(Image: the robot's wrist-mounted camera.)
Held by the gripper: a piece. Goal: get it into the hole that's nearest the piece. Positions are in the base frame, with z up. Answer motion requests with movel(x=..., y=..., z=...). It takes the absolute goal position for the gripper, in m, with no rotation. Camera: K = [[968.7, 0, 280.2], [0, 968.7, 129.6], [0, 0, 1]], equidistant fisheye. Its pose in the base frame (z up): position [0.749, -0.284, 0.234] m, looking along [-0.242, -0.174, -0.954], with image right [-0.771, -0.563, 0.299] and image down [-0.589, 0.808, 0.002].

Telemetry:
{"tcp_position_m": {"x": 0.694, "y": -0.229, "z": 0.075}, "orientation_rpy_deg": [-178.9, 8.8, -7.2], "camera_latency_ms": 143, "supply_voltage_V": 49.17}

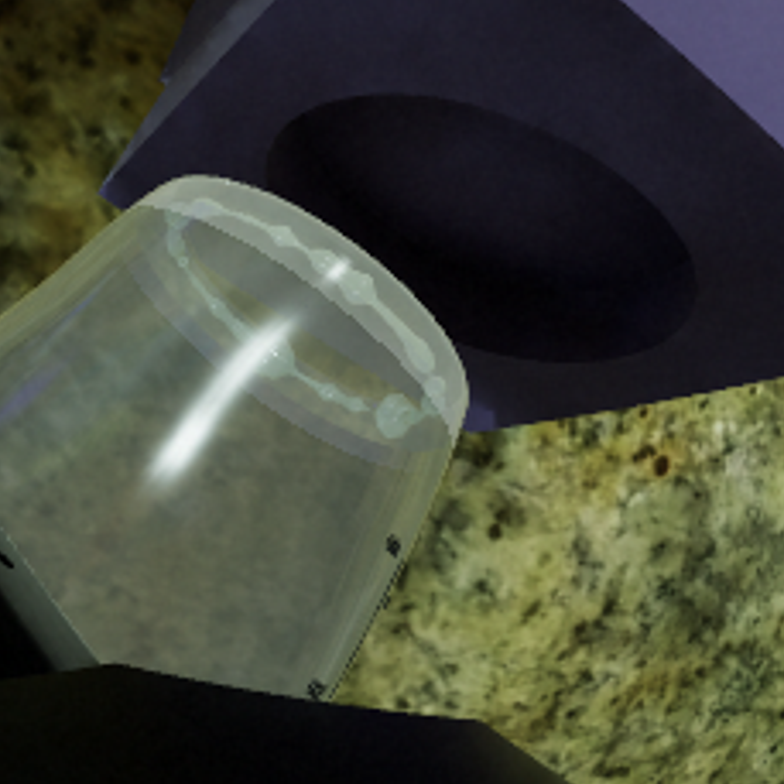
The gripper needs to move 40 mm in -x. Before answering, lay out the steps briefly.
Now at {"x": 0.694, "y": -0.229, "z": 0.075}
Move by {"x": -0.040, "y": 0.000, "z": 0.000}
x: 0.694 - 0.040 = 0.654
y: -0.229 + 0.000 = -0.229
z: 0.075 + 0.000 = 0.075
Answer: movel(x=0.654, y=-0.229, z=0.075)
